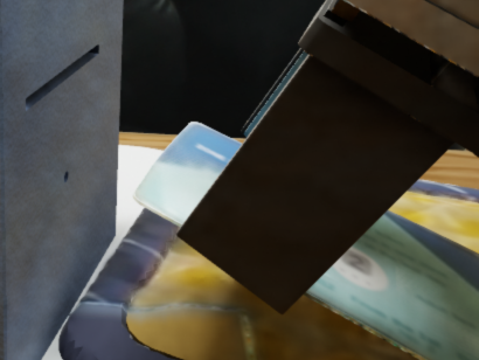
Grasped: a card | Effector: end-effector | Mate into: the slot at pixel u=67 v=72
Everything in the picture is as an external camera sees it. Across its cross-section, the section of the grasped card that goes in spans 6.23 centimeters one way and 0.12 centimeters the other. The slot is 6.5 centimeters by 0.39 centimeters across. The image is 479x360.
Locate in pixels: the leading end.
[162, 152]

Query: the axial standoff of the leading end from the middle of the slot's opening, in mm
31.8 mm

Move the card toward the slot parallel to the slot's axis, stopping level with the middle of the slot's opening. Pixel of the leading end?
[66, 136]

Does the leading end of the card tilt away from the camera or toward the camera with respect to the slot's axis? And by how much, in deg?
toward, 2°

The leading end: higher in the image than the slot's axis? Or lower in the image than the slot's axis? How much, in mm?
lower, 20.7 mm

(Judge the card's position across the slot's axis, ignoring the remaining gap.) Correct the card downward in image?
No

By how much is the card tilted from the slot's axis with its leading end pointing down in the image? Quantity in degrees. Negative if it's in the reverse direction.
-18

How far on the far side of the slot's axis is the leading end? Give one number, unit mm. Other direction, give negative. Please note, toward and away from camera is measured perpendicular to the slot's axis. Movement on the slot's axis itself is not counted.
+8.3

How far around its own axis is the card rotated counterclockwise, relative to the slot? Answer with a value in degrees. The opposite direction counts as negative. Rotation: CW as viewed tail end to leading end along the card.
+2

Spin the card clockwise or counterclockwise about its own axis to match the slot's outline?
clockwise

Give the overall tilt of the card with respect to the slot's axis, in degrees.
18°
